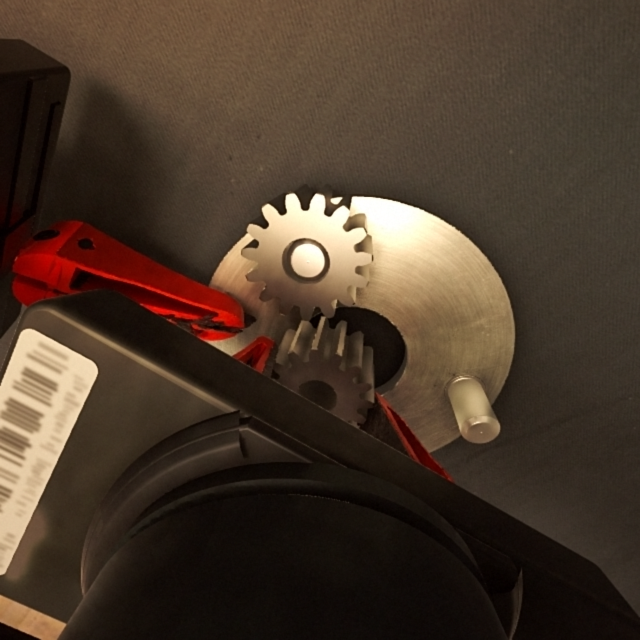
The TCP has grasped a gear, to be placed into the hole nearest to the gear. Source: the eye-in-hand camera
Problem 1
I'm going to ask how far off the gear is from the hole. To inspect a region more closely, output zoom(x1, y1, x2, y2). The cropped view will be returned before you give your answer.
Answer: zoom(180, 210, 440, 470)
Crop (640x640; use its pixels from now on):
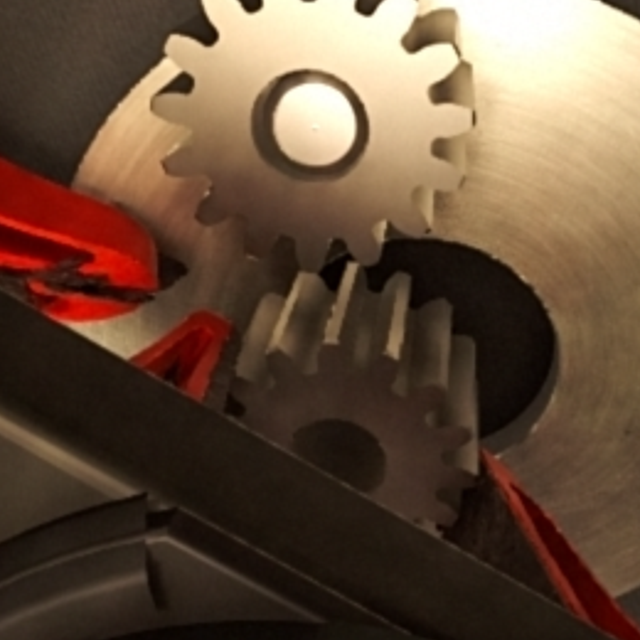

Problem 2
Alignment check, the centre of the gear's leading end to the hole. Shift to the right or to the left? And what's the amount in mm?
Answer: 10.4 mm right

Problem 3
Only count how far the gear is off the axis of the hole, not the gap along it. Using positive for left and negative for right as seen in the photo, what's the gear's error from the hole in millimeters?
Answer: +10.4 mm

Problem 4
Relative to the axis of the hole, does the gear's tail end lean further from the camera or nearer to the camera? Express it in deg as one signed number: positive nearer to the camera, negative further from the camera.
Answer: 0

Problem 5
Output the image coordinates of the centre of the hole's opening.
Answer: (416, 364)

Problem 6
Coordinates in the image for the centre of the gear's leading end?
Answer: (357, 368)

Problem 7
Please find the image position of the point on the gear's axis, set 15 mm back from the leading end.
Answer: (346, 418)

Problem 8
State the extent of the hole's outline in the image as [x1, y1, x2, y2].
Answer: [279, 239, 558, 473]

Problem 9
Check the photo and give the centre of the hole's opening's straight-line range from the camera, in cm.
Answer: 15.6 cm

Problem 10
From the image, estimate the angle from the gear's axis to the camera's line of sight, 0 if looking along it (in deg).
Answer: 34

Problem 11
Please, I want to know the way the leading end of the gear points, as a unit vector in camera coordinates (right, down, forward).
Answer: [0.14, -0.44, 0.88]

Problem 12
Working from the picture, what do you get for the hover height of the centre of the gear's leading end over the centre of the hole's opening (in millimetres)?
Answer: 4.3

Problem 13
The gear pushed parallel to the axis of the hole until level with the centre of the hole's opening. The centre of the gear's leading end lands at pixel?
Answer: (360, 355)

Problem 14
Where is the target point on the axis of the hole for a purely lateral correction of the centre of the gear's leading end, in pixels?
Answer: (415, 378)
